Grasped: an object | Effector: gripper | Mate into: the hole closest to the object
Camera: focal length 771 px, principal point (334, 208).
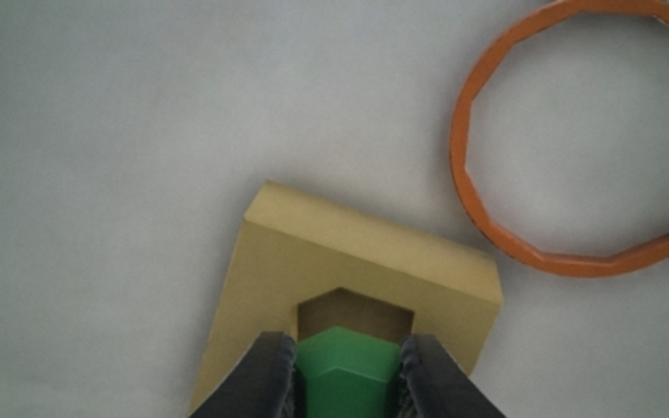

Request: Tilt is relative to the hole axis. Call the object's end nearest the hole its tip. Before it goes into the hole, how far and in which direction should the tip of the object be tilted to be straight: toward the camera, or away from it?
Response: 10° toward the camera
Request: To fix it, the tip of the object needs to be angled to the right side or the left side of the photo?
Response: It needs to be angled to the right side.
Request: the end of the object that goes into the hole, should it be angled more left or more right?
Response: right
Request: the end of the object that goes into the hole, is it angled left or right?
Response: left
